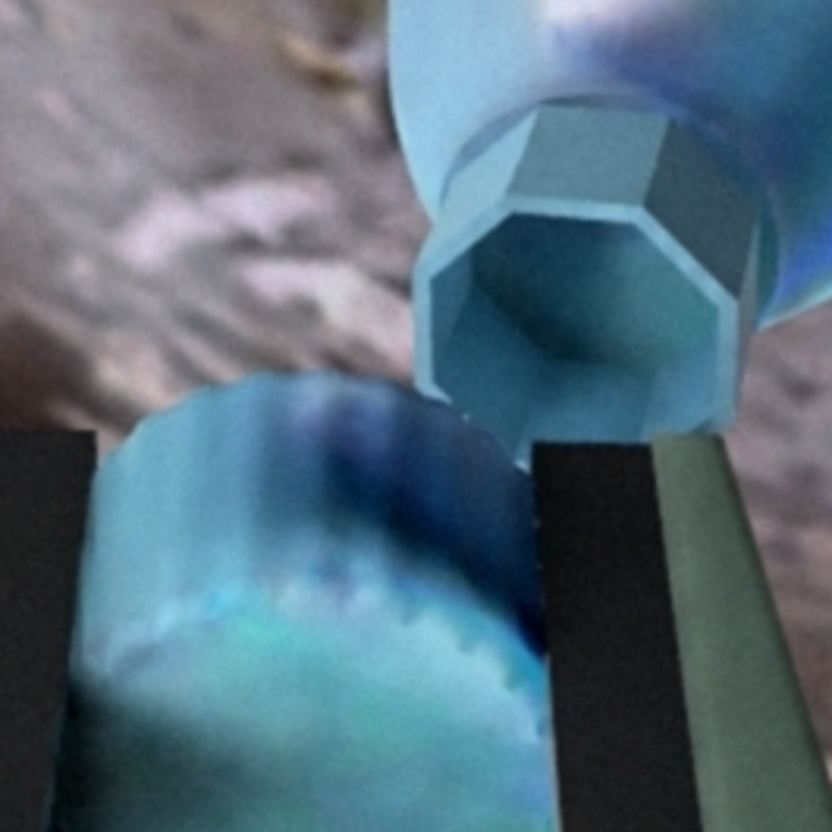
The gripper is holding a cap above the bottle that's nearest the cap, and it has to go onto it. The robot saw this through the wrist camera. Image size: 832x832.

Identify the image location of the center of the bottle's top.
[572, 345]
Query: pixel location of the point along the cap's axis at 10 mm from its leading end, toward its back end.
[309, 674]
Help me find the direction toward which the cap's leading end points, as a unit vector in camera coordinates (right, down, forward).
[0.04, -0.48, 0.88]
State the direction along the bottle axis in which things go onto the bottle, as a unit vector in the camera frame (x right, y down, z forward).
[0.27, -0.36, 0.89]
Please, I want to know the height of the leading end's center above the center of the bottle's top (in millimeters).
37 mm
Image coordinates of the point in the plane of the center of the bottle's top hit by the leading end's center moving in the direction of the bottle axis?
[433, 282]
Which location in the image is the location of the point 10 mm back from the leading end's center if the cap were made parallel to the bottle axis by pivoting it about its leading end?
[272, 656]
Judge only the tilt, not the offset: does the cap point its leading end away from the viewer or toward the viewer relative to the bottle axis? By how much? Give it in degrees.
toward, 3°
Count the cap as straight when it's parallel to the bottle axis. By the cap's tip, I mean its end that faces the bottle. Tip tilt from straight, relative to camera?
3° toward the camera.
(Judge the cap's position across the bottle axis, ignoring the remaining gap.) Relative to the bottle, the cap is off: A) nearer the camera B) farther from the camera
A
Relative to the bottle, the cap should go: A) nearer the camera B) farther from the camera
B
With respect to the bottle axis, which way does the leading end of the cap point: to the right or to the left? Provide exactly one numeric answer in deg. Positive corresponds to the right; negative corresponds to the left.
-14
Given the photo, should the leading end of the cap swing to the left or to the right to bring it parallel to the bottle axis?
right
